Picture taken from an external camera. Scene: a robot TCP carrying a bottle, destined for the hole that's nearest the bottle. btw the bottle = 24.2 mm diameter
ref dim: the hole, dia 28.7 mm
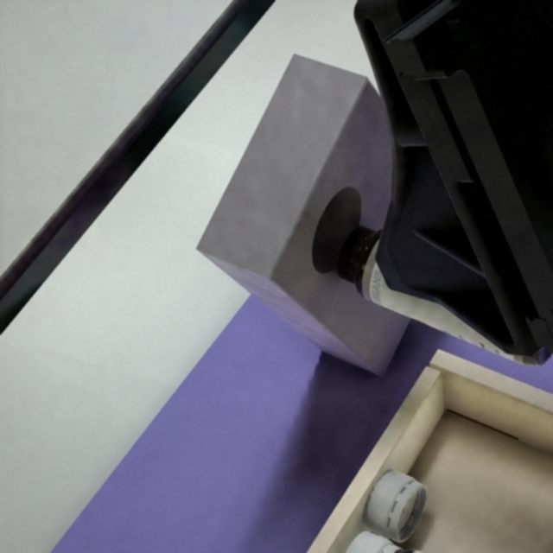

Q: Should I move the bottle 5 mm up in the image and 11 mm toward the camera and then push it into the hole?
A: Yes. It's already straight, so go ahead.
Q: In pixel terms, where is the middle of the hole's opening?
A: (337, 230)
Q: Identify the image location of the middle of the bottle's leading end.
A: (352, 252)
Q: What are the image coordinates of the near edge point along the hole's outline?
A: (318, 223)
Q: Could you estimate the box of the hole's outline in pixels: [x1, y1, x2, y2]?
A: [312, 186, 361, 273]
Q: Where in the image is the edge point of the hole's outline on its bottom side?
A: (320, 273)
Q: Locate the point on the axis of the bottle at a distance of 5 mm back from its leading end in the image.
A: (366, 258)
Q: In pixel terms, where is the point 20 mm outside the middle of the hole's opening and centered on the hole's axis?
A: (392, 251)
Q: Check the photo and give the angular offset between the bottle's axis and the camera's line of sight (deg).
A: 66 deg
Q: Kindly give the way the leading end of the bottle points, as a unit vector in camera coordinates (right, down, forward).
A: [-0.82, -0.35, 0.45]
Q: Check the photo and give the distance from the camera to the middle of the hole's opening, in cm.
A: 44.3 cm
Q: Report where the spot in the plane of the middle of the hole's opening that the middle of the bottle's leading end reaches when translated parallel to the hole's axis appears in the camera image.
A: (345, 249)
